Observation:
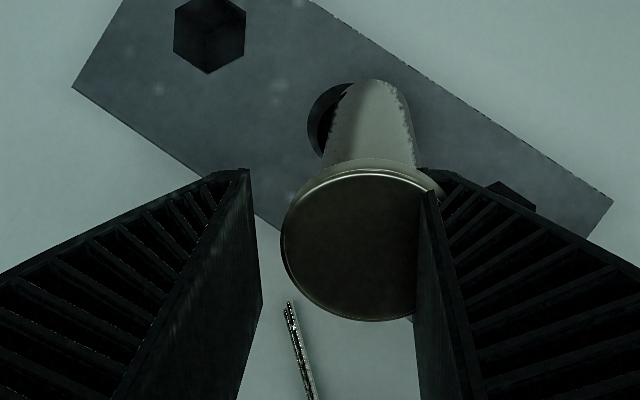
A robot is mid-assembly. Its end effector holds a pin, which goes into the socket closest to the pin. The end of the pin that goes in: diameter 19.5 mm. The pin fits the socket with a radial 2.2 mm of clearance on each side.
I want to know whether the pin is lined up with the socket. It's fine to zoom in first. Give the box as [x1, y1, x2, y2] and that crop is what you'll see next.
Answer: [220, 0, 530, 310]
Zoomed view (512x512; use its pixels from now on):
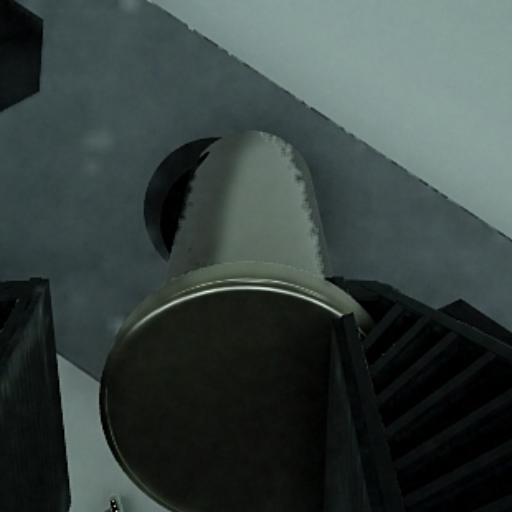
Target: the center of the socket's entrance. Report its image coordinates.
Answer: (214, 209)
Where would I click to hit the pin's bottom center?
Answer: (249, 192)
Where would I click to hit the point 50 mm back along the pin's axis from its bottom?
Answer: (248, 341)
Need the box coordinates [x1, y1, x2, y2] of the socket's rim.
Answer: [143, 137, 285, 280]
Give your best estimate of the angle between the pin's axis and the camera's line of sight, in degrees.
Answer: 17.5°
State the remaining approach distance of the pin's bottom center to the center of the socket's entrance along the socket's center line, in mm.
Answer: Unclear from nearly end-on: about 0 to 14 mm. A side view would settle it.
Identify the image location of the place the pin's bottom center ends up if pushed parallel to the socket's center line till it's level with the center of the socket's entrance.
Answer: (249, 198)
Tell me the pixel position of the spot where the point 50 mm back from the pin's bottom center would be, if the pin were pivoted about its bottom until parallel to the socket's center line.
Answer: (251, 135)
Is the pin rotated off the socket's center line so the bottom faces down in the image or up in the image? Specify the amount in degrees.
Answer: Up, 23.7°
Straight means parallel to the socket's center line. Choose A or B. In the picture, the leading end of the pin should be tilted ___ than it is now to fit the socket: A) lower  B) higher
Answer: A
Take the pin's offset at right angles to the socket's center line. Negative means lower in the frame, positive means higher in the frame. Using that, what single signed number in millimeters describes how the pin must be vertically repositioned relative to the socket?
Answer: -1.7 mm
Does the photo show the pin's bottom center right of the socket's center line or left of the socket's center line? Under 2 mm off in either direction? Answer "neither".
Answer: Right
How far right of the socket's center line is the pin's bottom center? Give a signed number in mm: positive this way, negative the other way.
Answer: 5.8
